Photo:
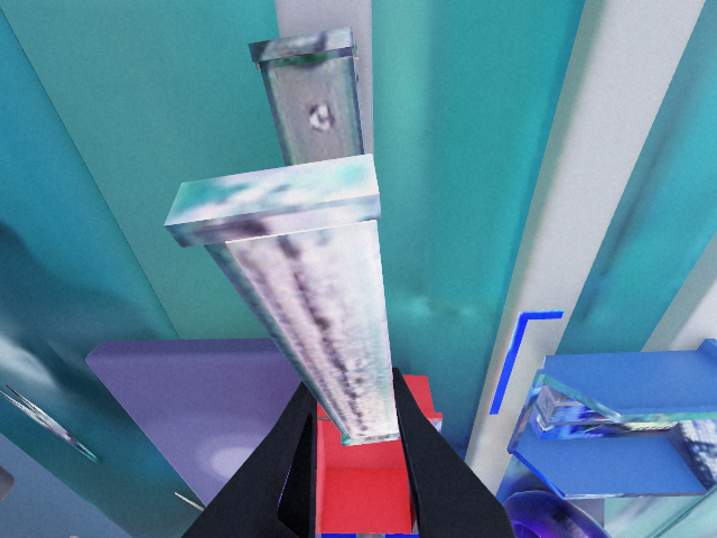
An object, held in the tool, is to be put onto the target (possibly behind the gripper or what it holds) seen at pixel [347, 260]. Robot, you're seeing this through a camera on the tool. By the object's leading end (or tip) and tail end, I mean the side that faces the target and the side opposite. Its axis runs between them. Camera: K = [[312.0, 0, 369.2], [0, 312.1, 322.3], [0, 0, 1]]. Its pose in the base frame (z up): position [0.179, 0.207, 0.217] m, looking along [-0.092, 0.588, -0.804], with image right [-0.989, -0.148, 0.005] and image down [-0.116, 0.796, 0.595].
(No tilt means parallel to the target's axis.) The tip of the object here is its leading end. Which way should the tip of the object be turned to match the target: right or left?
Right

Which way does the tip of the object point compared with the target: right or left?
Left

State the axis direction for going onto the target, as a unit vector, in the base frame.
[0.00, 0.00, -1.00]

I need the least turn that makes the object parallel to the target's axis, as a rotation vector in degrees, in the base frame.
[19, 8, 0]

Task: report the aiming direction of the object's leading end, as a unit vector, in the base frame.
[0.14, -0.32, -0.94]

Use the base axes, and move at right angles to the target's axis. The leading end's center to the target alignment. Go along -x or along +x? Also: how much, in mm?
5.7 mm +x

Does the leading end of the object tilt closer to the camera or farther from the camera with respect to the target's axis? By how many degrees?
19° closer

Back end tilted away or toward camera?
away

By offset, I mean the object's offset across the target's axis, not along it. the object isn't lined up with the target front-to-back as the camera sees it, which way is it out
back, away from the camera
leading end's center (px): (348, 364)
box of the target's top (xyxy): [272, 54, 389, 371]
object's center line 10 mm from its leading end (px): (349, 385)
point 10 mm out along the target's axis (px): (346, 268)
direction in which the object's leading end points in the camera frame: [-0.09, -0.83, 0.55]
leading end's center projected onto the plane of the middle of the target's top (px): (353, 297)
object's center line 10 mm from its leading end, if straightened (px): (347, 381)
